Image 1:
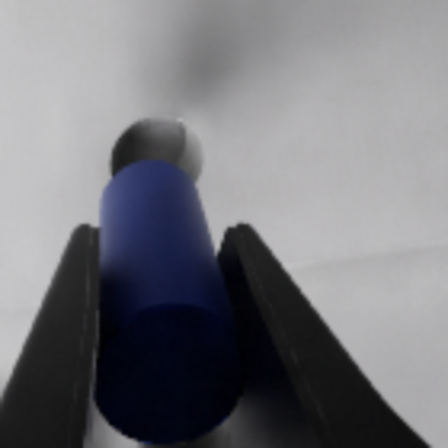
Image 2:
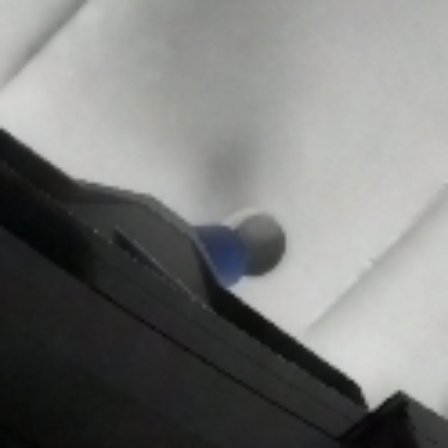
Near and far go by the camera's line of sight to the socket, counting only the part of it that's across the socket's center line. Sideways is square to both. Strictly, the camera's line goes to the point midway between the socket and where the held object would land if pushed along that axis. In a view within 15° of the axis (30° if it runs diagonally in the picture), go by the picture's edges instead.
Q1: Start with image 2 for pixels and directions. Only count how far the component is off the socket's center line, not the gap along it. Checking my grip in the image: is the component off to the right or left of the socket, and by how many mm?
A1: Left, 4 mm

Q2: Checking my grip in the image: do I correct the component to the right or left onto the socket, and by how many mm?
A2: Right, 4 mm

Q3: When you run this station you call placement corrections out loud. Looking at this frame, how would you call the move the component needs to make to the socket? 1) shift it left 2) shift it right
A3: 2

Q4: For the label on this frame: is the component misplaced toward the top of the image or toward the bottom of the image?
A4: Bottom

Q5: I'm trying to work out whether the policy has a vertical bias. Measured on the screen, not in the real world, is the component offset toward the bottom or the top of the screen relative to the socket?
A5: Bottom

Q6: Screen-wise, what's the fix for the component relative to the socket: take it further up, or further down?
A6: Take it further up on the screen.
